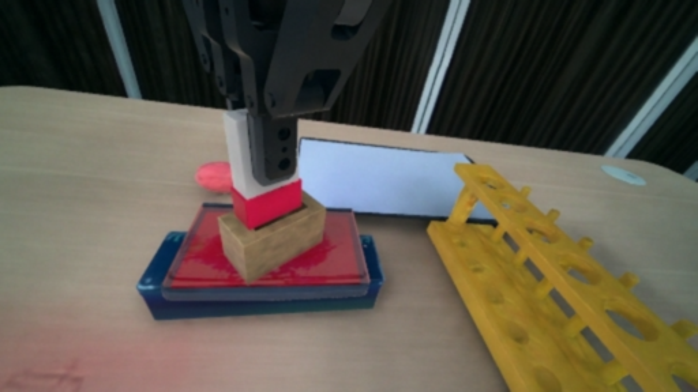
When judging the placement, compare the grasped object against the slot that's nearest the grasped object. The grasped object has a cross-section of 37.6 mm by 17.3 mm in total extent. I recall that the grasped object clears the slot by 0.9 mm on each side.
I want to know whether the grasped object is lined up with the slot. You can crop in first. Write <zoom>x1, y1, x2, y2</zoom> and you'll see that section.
<zoom>210, 140, 350, 280</zoom>
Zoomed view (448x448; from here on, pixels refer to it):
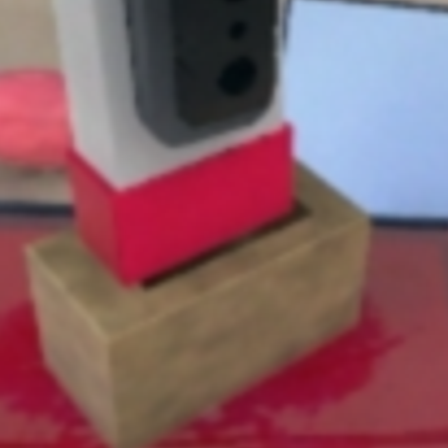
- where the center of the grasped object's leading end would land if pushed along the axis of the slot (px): (191, 231)
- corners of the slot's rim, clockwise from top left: (93, 236), (261, 170), (315, 213), (145, 291)
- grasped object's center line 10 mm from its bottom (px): (187, 185)
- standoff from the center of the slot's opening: 2 mm
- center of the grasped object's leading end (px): (190, 225)
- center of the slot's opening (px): (209, 224)
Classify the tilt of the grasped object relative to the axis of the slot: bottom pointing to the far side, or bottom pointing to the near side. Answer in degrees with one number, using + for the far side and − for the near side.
+1
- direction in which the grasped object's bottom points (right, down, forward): [-0.12, 0.80, 0.59]
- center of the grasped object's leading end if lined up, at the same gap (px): (209, 217)
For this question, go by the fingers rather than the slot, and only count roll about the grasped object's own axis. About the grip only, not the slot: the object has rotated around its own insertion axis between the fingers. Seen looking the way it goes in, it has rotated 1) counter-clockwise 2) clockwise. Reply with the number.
1
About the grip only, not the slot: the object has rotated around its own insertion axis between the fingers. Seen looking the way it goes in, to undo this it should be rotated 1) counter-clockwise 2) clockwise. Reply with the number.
2
